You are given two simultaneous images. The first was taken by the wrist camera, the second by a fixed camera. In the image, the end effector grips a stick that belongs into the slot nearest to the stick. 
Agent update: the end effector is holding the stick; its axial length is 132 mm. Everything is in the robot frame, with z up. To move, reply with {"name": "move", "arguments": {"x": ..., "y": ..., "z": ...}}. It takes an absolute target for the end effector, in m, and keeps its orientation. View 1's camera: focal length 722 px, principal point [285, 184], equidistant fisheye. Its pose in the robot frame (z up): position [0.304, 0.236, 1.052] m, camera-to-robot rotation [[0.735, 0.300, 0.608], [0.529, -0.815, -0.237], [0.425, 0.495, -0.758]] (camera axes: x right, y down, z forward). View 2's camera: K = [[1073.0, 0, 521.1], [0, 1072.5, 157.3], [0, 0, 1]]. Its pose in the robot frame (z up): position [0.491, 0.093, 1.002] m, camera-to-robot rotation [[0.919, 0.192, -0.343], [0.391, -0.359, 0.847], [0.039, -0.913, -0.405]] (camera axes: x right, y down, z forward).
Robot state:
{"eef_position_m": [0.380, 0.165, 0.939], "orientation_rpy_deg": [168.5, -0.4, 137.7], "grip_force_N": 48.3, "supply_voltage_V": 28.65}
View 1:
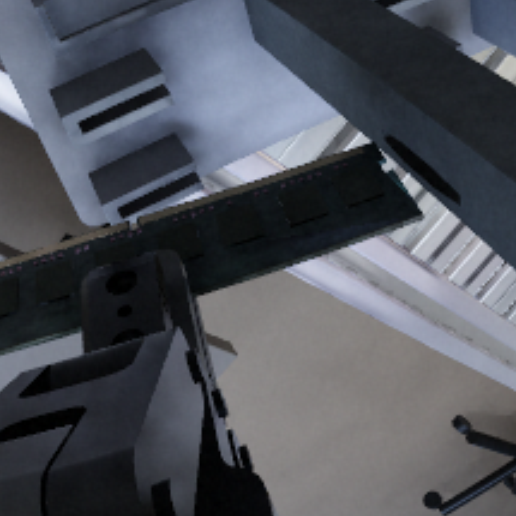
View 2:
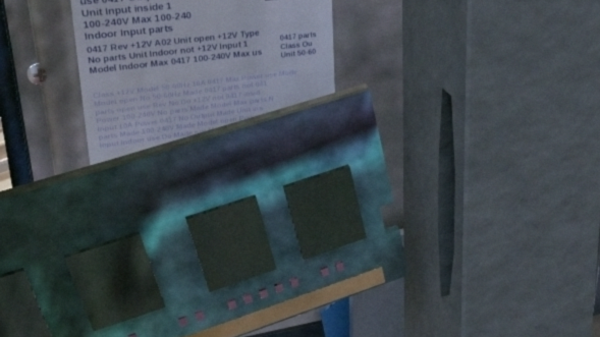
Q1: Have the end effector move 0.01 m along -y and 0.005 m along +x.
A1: {"name": "move", "arguments": {"x": 0.385, "y": 0.155, "z": 0.939}}
